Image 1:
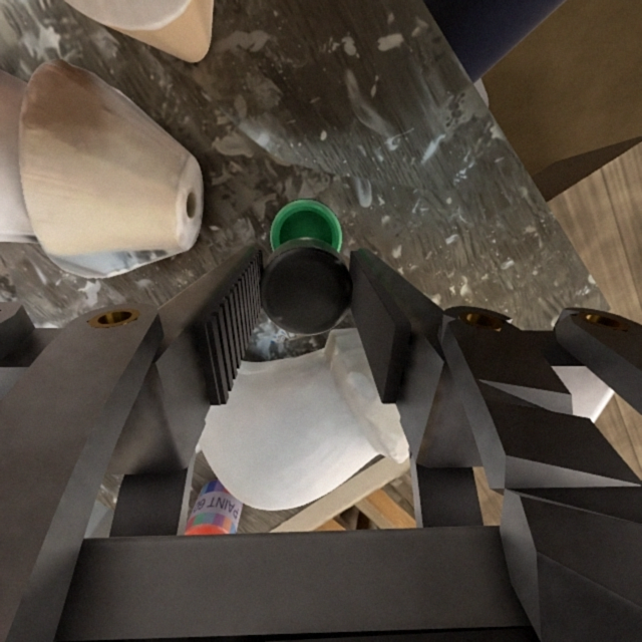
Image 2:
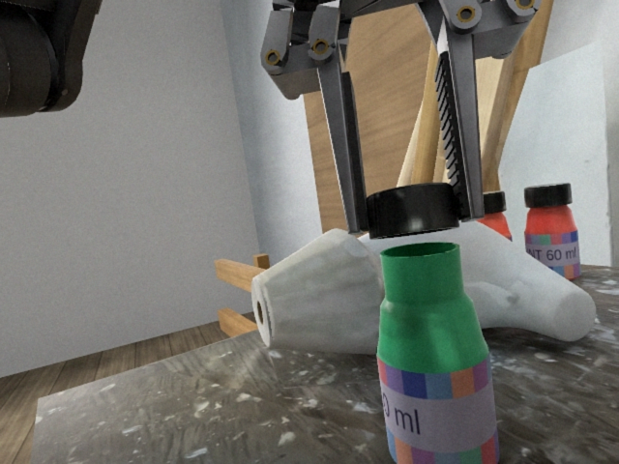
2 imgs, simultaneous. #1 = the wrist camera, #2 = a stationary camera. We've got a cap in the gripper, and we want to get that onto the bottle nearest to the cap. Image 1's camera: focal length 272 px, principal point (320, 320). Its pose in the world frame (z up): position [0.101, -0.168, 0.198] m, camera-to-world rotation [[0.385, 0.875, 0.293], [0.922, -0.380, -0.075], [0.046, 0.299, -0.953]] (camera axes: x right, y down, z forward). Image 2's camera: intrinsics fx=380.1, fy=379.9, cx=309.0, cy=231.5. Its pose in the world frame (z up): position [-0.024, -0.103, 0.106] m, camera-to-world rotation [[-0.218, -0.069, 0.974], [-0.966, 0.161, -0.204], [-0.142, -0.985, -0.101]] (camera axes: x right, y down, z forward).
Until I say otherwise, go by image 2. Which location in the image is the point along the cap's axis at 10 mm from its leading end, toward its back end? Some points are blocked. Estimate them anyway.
(409, 209)

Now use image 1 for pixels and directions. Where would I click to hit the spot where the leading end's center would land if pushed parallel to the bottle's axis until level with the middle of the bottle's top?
(306, 279)

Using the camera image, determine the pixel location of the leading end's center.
(306, 280)

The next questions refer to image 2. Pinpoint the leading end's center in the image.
(413, 233)

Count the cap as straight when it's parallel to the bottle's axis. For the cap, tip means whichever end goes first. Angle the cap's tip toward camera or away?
away

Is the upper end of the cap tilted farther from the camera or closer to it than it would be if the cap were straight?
farther

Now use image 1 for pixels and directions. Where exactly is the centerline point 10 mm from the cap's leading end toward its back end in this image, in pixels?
(306, 288)

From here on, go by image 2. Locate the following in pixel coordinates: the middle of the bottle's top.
(418, 249)

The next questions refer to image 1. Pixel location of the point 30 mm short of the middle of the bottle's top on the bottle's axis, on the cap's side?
(304, 240)

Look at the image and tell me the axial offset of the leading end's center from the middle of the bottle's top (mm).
4 mm

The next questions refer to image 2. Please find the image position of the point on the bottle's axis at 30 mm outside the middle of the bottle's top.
(409, 167)

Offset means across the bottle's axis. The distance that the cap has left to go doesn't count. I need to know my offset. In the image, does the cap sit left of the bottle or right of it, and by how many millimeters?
Left of it, 1 mm

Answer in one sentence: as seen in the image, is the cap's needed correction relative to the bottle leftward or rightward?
Its needed correction is rightward.

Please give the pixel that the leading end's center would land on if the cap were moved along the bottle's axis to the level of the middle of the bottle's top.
(414, 242)

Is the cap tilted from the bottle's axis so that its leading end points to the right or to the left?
right

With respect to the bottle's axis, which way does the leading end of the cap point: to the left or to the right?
right

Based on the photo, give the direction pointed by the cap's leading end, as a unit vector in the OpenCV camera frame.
[0.12, 0.99, -0.08]

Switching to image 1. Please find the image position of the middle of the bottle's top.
(305, 239)

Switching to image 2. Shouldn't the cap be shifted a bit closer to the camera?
Yes

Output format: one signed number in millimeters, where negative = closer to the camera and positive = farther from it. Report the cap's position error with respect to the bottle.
17

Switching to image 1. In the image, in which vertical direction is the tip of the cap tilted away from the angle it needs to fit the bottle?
Up

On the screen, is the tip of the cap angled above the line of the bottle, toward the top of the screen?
Yes
